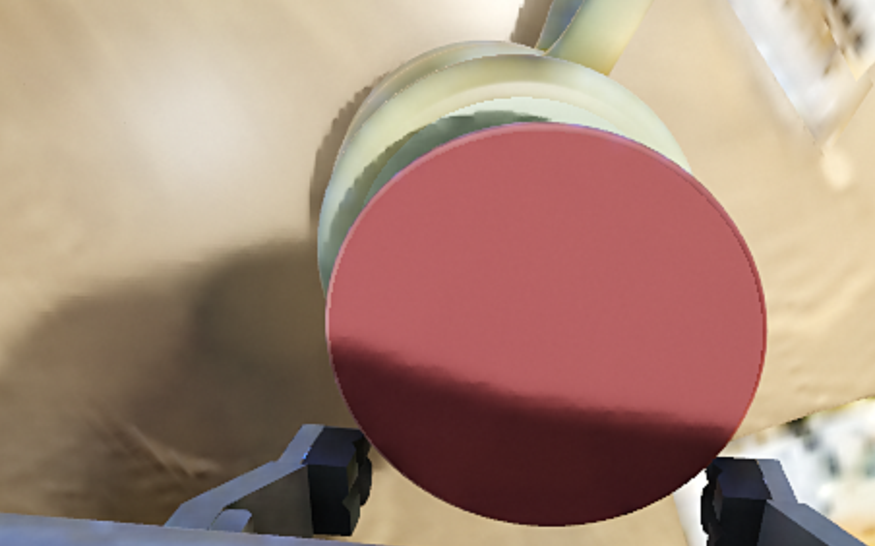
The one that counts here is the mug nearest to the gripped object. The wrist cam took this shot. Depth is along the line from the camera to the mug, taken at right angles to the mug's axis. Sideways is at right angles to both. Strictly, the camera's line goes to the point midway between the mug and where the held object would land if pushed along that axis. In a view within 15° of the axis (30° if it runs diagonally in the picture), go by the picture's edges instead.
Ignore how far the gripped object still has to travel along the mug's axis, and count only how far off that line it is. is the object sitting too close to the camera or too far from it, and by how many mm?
too far from the camera, 4.0 mm
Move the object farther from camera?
No
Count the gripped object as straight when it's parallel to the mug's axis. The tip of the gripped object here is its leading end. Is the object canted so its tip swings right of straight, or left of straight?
Right
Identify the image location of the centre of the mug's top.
[519, 266]
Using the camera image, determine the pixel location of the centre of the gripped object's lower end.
[541, 341]
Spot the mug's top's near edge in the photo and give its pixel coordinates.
[446, 83]
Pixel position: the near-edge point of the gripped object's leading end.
[462, 134]
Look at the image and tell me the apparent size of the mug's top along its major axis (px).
376
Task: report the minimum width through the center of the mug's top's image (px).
350
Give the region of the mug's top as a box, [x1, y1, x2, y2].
[327, 69, 699, 427]
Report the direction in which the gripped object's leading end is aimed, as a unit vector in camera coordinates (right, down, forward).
[0.08, -0.38, 0.92]
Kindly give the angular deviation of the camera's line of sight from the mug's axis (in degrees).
20
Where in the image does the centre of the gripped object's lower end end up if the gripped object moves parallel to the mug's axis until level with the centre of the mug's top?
[518, 282]
